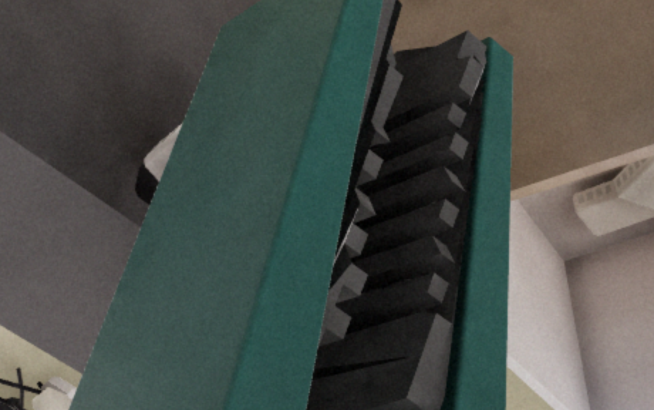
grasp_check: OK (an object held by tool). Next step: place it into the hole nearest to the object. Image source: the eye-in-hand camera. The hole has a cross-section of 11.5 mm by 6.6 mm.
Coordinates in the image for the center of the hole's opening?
[168, 198]

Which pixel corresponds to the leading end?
[171, 182]

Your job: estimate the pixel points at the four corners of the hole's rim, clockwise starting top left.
[141, 158], [201, 202], [196, 237], [133, 193]

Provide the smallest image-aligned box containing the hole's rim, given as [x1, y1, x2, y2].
[133, 158, 201, 237]

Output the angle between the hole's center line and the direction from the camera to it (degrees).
51 degrees

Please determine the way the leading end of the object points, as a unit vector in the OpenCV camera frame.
[-0.65, 0.55, 0.52]

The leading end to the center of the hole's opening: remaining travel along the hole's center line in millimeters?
2 mm

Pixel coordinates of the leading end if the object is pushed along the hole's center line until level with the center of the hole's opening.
[164, 187]

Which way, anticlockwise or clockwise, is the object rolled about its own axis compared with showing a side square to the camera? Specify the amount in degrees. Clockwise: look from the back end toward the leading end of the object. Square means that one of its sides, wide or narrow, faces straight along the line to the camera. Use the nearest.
anticlockwise, 9 degrees

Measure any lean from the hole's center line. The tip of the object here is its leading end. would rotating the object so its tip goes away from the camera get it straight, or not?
yes

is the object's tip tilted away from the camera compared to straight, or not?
no

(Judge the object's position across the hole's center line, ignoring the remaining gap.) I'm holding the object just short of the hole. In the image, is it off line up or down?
up

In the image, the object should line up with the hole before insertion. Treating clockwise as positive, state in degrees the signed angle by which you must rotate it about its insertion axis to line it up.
-20°

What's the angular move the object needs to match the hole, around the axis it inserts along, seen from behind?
20 degrees counterclockwise

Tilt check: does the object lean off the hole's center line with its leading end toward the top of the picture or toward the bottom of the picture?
down
